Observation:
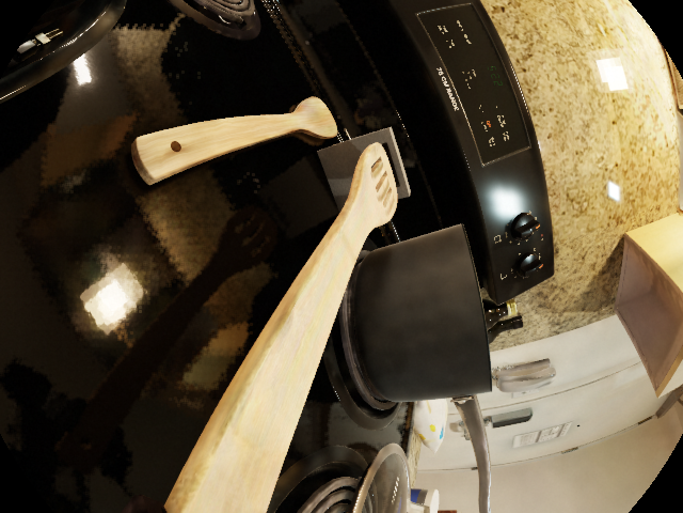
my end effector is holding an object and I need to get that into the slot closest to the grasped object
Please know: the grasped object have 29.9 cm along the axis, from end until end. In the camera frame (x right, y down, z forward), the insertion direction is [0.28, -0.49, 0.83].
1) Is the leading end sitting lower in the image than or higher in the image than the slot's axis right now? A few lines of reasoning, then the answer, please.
Leading end at [388, 167], slot at [389, 165]
Gap along the axis ≈ 19.5 mm
Pushed straight in, it lands at [390, 163]
Its miss has a component of 2.4 px toward the top of the picture
Scale that way ≈ 0.98 px/mm
Offset = 2.4 / 0.98 = 2.4 mm
=> higher
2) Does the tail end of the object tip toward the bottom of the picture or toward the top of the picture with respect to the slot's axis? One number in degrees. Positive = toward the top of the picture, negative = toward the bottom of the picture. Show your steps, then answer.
Leading end at [388, 167]
50 mm back along its center line: [379, 184]
If it were straight, that would be at [380, 179]
The difference has a component of 4.9 px toward the bottom of the picture
At about 1.28 px/mm, that's 4.9 / 1.28 = 3.8 mm
Its tail end leans asin(3.8 / 50) = 4° that way, so its leading end points toward the top of the picture
=> -4
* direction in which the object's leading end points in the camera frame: [0.28, -0.55, 0.78]
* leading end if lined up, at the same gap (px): [386, 169]
